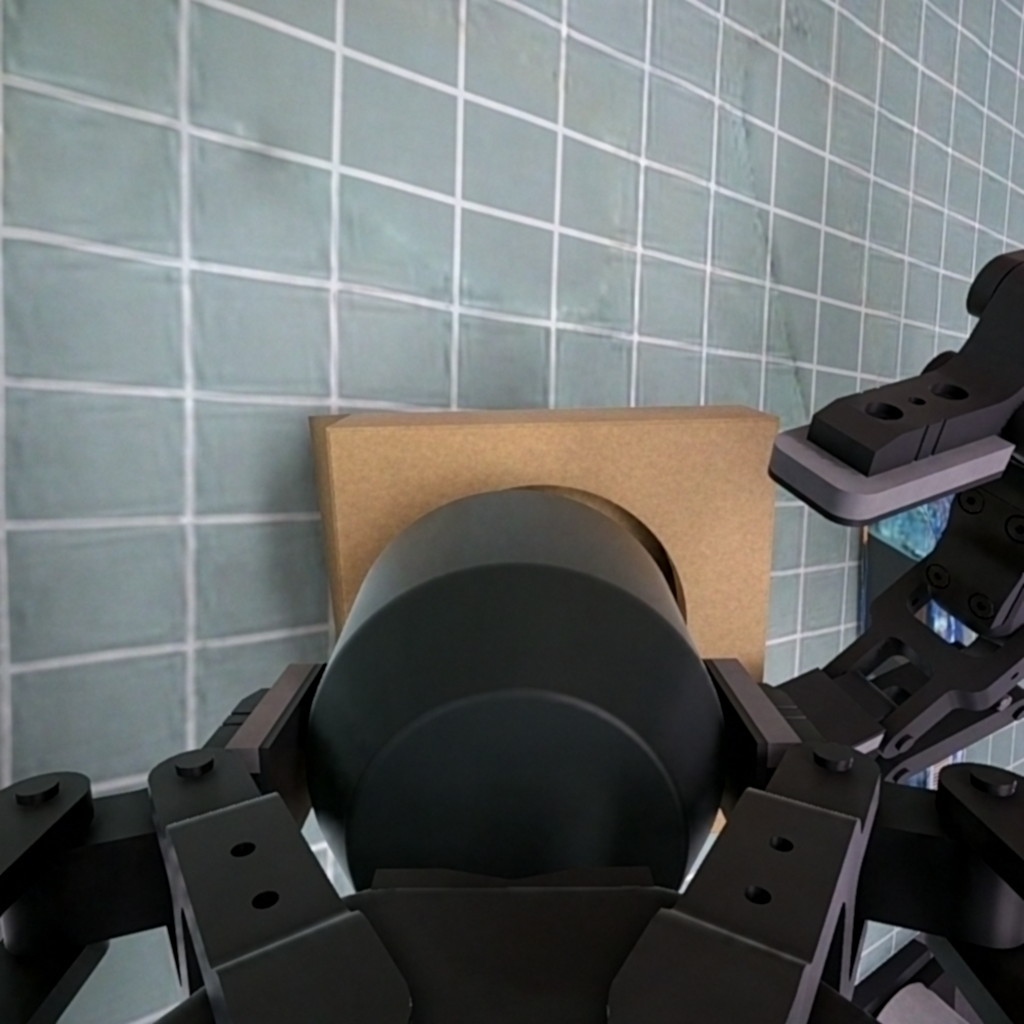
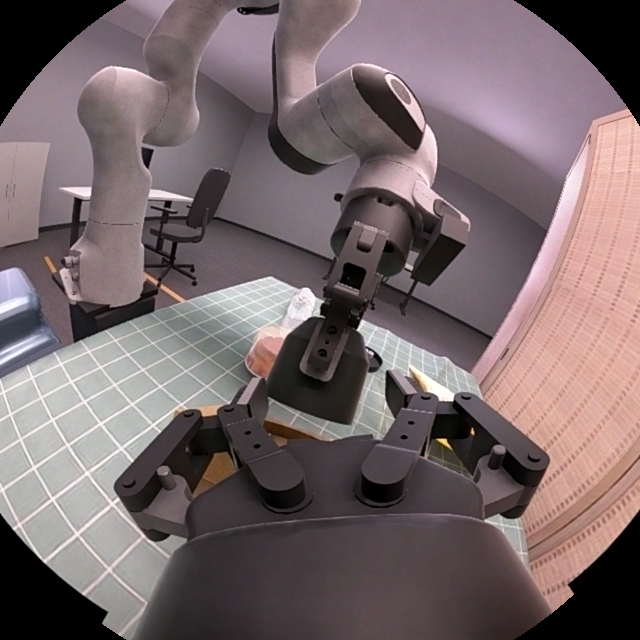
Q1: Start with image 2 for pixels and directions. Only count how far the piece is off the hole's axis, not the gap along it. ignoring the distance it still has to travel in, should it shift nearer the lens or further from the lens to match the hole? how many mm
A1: nearer the lens, 6.7 mm

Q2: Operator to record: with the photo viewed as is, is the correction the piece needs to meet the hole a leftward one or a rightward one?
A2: Leftward

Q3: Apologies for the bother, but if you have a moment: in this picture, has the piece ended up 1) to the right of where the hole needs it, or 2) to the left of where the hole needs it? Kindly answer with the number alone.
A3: 1
